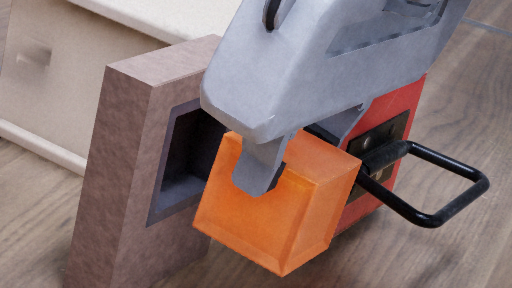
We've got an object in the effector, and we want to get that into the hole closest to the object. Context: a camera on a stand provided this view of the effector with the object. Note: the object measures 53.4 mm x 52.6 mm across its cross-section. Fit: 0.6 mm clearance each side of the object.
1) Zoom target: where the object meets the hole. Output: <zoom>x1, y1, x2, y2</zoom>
<zoom>80, 28, 340, 288</zoom>
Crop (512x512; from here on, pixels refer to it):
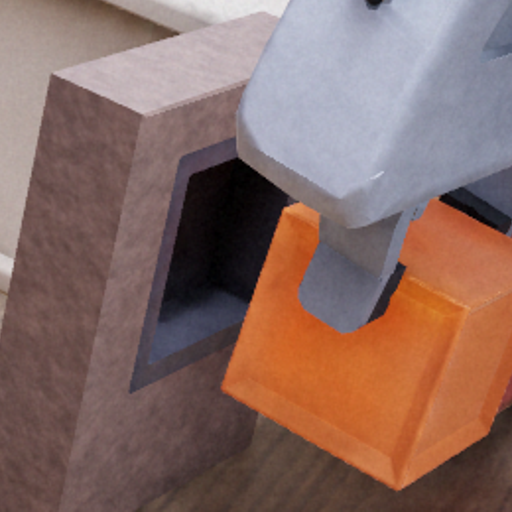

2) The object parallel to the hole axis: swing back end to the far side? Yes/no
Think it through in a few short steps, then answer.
If it were straight, the object would be seen about 66° from end-on
It's seen about 70° from end-on
Its back end leans 70 - 66 = 4° to the far side, so its leading end points to the near side
Answer: No

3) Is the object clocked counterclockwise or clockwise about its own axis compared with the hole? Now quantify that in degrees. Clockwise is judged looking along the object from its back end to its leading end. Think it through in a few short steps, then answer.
Across its leading end, its midline runs from (269, 365) to (333, 187)
Matched to the hole, that would run from (272, 363) to (330, 188)
So it's rolled about 3° clockwise
Answer: 3° clockwise

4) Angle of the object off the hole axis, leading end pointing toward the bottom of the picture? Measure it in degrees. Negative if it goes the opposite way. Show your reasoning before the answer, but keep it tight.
Leading end at (301, 277)
50 mm back along its center line: (465, 367)
If it were straight, that would be at (467, 355)
The difference has a component of 11.8 px toward the bottom of the picture
At about 4.02 px/mm, that's 11.8 / 4.02 = 2.9 mm
Its back end leans asin(2.9 / 50) = 3° that way, so its leading end points toward the top of the picture
Answer: -3

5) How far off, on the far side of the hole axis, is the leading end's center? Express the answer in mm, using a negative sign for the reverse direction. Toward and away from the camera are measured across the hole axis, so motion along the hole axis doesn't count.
-0.7
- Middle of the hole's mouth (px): (227, 246)
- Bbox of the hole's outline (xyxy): [147, 131, 303, 365]
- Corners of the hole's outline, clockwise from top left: (189, 175), (303, 131), (261, 311), (147, 365)
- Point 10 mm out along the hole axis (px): (258, 261)

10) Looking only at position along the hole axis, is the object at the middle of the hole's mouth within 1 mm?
No
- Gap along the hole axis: 23.1 mm
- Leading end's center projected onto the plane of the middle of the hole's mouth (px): (227, 243)
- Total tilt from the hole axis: 5°
